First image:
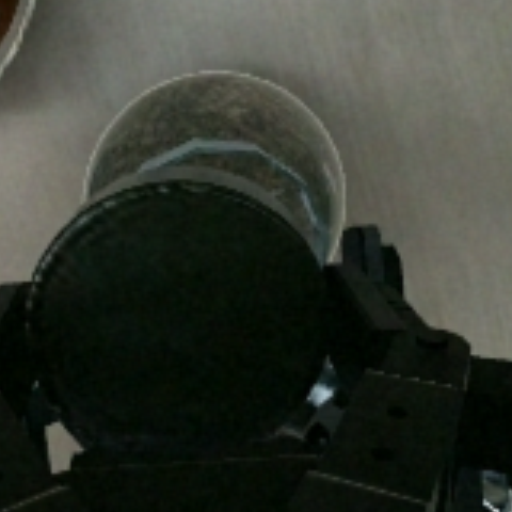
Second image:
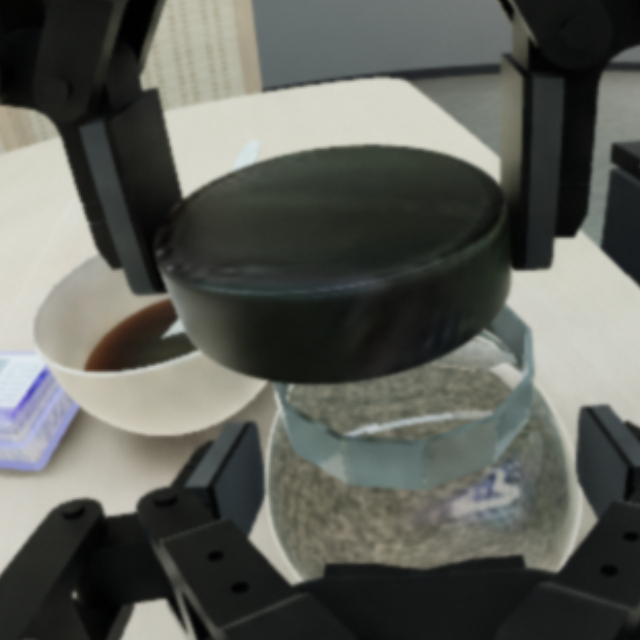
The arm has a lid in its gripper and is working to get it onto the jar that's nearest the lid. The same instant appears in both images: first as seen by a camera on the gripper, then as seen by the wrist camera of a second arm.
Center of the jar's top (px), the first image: [217, 259]
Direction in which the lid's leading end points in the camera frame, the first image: [-0.03, -0.28, 0.96]
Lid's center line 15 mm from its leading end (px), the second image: [334, 207]
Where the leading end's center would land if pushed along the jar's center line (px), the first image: [179, 272]
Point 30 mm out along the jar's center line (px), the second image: [392, 224]
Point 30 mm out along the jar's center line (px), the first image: [228, 302]
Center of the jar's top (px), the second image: [400, 345]
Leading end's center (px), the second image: [343, 275]

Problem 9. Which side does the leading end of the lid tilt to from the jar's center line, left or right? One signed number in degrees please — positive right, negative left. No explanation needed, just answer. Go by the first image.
0.3

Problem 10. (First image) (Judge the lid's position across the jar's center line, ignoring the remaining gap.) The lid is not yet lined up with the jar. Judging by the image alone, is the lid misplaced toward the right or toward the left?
Toward the left
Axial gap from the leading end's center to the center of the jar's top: 20.8 mm

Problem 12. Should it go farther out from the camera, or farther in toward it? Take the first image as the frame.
Farther in toward the camera, 1.8 mm.

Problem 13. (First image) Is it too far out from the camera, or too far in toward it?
Too far out from the camera, 1.8 mm.
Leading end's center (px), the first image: [181, 302]
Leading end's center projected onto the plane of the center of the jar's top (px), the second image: [353, 355]
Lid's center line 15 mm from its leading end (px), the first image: [184, 329]
